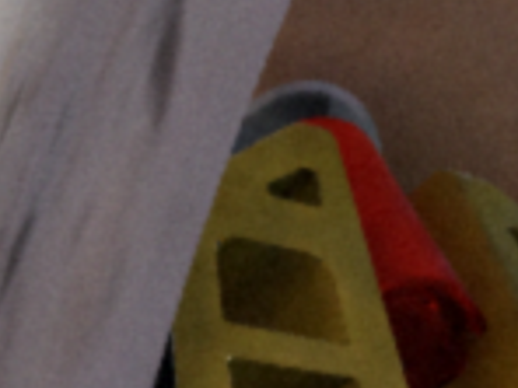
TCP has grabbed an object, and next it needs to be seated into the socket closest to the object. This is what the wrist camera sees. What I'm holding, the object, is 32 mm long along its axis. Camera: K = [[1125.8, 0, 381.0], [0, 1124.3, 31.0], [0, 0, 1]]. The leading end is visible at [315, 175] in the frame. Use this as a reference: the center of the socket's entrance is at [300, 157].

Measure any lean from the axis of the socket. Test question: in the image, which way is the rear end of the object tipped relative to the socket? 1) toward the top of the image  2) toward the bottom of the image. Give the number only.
2
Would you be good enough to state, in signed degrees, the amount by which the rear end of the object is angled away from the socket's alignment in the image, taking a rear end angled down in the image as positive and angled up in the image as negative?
+5.5°
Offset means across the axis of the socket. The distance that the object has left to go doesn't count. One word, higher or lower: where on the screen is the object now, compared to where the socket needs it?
higher
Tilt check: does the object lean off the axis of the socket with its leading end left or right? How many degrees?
0.7° right
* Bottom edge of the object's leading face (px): [314, 231]
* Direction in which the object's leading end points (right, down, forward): [-0.30, -0.38, 0.88]
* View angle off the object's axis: 33.2°
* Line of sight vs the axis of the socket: 27.5°
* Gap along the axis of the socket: 10 mm
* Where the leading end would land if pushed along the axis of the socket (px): [294, 143]
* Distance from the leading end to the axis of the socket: 2 mm
